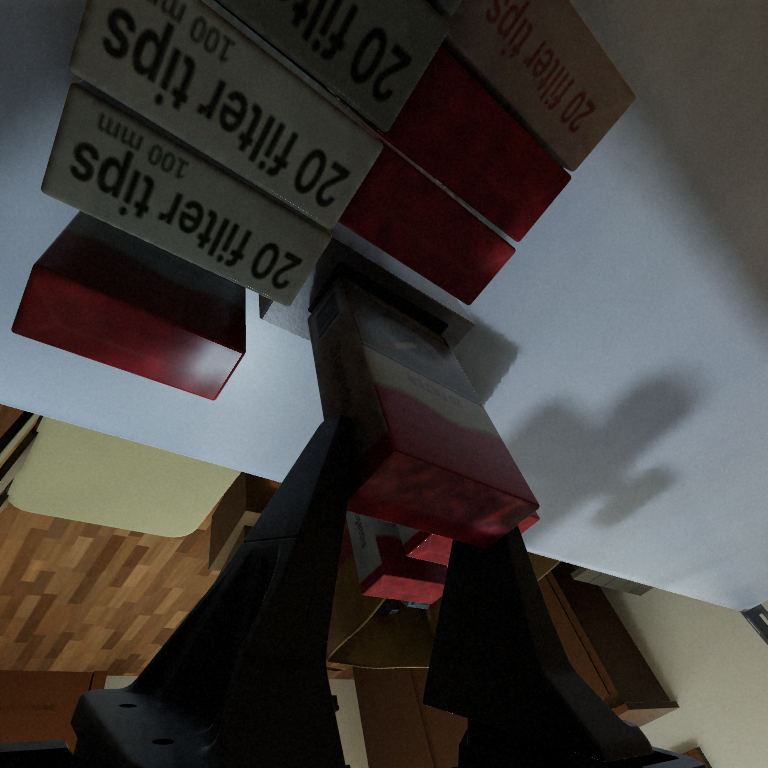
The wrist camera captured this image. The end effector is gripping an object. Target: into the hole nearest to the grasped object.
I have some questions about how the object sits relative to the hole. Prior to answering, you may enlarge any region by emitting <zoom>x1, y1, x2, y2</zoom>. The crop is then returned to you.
<zoom>170, 240, 520, 590</zoom>
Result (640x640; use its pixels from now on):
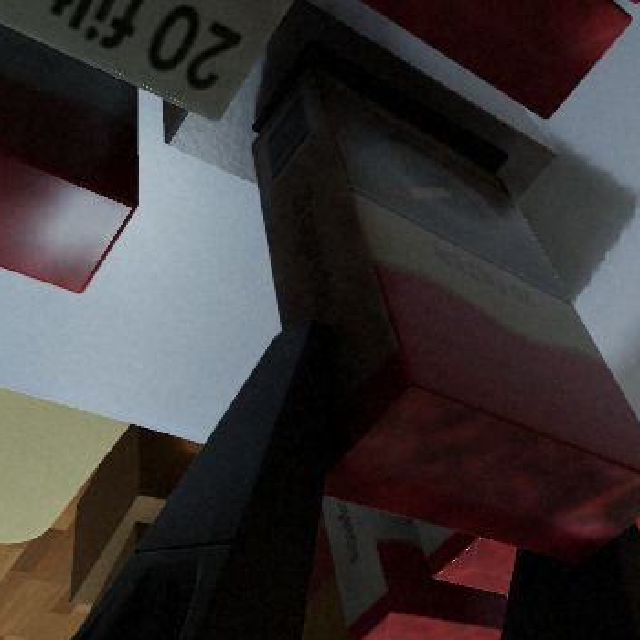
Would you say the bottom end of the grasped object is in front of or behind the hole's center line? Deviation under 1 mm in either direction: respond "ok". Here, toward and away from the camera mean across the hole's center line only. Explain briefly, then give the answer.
Leading end at (383, 162), hole at (387, 143)
Gap along the axis ≈ 2.8 mm
Pushed straight in, it lands at (380, 156)
Its miss has a component of 9.1 px away from the viewer
Scale that way ≈ 3.74 px/mm
Offset = 9.1 / 3.74 = 2.4 mm
Final answer: Behind
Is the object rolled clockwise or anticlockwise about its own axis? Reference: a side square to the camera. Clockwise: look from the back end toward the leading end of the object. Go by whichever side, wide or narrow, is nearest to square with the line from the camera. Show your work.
Across its leading end, its midline runs from (353, 199) to (414, 124)
Square to the camera, that would run from (335, 181) to (430, 144)
So it's rolled about 34° anticlockwise
Final answer: Anticlockwise
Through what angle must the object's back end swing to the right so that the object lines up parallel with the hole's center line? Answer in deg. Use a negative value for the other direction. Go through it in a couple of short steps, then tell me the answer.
Leading end at (383, 162)
50 mm back along its center line: (441, 314)
If it were straight, that would be at (446, 311)
The difference has a component of 6.0 px to the left
At about 5.66 px/mm, that's 6.0 / 5.66 = 1.1 mm
Its back end leans asin(1.1 / 50) = 1° that way, so its leading end points to the right
Final answer: +1
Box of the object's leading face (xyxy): [248, 60, 503, 245]
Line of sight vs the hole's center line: 33°
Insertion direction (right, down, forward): [-0.23, -0.62, 0.75]
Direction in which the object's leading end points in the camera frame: [-0.21, -0.63, 0.75]
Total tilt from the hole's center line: 1°
